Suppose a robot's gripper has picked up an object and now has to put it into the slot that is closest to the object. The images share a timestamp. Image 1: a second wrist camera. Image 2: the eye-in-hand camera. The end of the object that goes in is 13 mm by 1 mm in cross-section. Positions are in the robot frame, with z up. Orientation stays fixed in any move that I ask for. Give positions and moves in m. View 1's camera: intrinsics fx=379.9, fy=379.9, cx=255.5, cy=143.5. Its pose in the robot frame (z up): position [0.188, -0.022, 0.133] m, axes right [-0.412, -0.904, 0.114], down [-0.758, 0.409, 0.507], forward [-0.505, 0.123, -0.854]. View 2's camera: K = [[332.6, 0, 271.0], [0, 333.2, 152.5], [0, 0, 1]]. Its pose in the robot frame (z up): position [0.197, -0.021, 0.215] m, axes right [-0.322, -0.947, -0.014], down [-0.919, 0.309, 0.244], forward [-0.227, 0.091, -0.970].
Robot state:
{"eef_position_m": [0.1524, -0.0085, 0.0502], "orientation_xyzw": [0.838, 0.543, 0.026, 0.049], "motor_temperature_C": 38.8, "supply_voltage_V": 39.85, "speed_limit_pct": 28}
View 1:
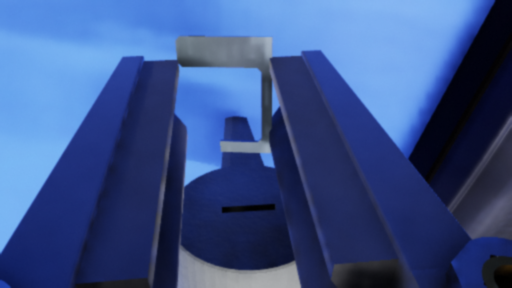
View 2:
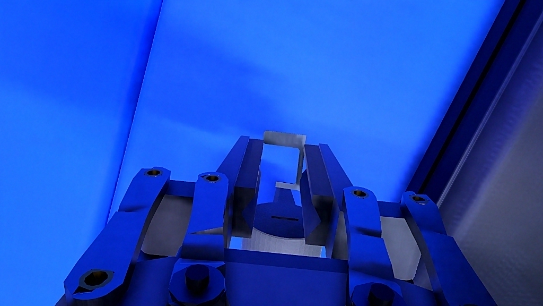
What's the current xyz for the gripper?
[0.1524, -0.0085, 0.0502]
